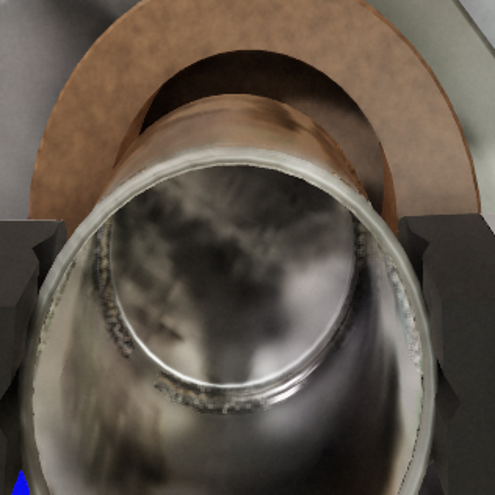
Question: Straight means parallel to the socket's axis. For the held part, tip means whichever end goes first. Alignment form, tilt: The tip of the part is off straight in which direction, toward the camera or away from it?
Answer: The tip is off straight by 4.7° toward the camera.

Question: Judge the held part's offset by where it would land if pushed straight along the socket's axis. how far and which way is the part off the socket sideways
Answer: 1.5 mm left

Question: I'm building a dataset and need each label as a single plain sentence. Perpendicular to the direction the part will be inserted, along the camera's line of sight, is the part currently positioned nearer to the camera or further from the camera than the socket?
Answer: It is positioned further from the camera.

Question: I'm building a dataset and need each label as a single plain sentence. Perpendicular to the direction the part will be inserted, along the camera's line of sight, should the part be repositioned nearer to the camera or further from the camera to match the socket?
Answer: It should be repositioned nearer to the camera.

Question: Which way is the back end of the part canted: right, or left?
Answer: It's canted right.

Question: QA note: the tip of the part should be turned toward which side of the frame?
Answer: Right

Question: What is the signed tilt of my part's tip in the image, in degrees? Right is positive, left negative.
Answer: -6.8°
